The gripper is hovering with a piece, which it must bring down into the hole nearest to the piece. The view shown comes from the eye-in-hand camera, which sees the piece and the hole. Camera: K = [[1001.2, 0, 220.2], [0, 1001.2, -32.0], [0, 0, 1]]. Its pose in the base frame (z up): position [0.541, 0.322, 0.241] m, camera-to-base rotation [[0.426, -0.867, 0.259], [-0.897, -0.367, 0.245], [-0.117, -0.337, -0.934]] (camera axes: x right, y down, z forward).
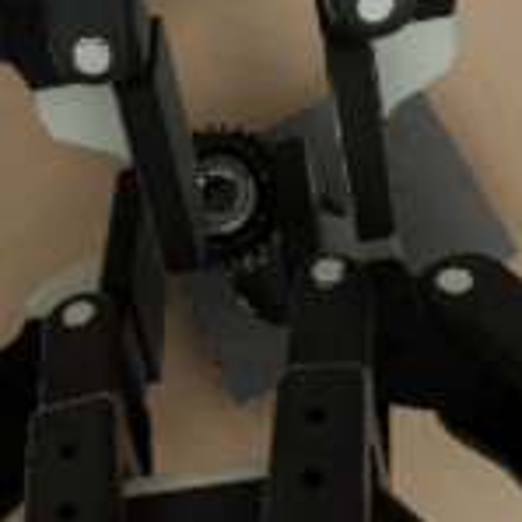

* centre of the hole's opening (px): (294, 254)
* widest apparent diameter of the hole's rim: 145 px
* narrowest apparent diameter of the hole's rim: 138 px
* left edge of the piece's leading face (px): (158, 207)
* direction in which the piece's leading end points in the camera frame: [0.15, 0.41, 0.90]
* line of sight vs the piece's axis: 14°
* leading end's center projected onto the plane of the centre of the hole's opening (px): (233, 212)
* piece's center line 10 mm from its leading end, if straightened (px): (220, 199)
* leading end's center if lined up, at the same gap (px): (290, 249)

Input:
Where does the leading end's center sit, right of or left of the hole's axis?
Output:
left

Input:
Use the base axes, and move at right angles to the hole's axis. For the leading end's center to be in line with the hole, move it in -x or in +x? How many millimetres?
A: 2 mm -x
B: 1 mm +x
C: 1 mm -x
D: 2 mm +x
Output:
A

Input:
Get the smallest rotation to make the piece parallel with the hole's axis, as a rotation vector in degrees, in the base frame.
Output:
[4, -3, 0]

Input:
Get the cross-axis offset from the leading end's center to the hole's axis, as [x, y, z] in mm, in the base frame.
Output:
[-2.3, -15.7, 0.0]

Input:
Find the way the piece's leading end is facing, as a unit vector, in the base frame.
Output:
[-0.06, -0.07, -1.00]

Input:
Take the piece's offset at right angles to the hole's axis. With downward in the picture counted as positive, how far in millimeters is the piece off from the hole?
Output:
-9 mm

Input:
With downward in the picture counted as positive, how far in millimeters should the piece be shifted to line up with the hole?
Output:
+9 mm
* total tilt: 5°
